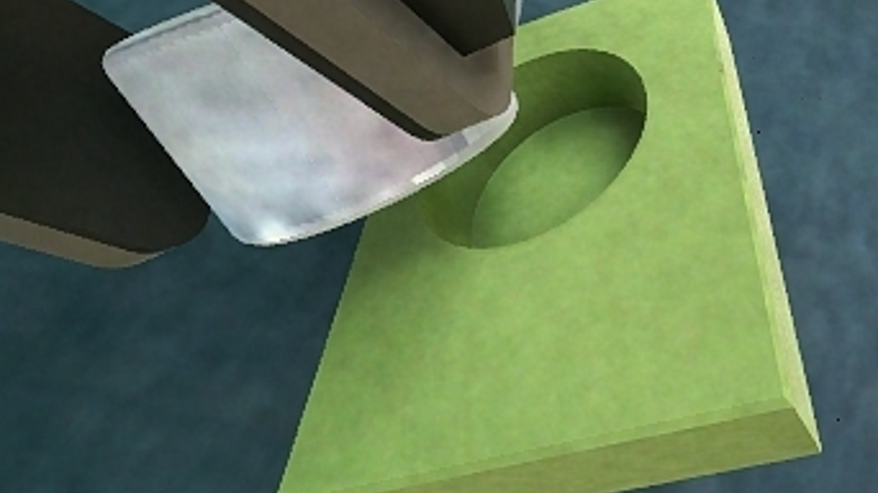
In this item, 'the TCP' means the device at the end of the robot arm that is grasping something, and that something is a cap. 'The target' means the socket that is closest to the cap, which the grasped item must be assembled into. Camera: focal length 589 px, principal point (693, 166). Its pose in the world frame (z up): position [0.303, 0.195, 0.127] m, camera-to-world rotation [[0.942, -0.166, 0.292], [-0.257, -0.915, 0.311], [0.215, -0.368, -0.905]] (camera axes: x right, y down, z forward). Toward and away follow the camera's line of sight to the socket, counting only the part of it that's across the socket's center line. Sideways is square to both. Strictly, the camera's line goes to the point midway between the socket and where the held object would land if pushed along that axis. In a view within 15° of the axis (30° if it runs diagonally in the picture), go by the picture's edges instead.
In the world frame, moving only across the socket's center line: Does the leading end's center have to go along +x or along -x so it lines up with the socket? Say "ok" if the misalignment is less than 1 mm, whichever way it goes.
+x

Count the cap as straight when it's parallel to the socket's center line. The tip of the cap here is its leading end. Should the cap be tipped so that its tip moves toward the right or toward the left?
Its tip should move toward the right.

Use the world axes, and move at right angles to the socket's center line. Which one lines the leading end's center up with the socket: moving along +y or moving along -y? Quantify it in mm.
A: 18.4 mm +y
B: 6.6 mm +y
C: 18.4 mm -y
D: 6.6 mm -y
B

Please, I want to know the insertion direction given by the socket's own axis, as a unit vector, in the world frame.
[0.41, -0.40, -0.82]
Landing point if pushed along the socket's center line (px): (438, 207)
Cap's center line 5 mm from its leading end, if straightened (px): (362, 140)
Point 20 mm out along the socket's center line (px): (435, 22)

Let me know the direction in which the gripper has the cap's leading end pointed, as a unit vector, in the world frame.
[0.28, -0.74, -0.61]

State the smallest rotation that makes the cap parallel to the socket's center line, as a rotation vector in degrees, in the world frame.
[22, -1, 11]
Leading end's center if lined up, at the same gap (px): (492, 92)
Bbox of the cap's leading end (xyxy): [243, 105, 522, 251]
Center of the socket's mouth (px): (529, 137)

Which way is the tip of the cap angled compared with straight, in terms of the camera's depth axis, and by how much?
Toward the camera, 20°

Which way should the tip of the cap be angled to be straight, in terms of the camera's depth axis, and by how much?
Away from the camera, 20°
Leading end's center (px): (392, 167)

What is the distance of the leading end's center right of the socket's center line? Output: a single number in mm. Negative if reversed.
-14.7

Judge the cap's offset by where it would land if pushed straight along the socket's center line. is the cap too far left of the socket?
yes
